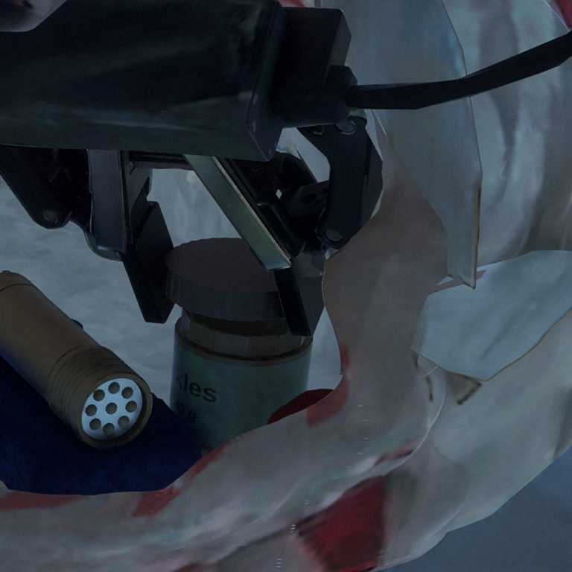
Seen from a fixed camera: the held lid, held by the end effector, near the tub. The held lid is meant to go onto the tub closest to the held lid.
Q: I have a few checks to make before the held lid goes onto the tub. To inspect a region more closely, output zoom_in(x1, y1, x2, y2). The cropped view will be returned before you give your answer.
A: zoom_in(80, 120, 360, 400)
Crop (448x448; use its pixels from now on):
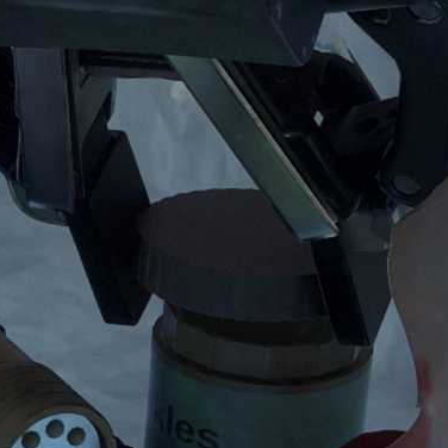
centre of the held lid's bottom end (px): [250, 274]
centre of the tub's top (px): [266, 305]
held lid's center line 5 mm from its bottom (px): [251, 252]
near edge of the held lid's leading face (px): [245, 321]
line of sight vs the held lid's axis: 67°
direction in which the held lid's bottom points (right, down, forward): [-0.09, 0.92, 0.38]
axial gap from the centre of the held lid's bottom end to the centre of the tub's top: 8.4 mm
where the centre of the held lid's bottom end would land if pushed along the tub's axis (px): [246, 312]
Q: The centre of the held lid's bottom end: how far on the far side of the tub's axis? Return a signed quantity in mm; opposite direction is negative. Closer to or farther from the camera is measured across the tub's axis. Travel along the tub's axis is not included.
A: -4.7
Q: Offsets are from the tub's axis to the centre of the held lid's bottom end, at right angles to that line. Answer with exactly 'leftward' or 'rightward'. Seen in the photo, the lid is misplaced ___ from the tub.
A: leftward
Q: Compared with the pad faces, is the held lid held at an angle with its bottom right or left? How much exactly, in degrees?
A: left, 9°
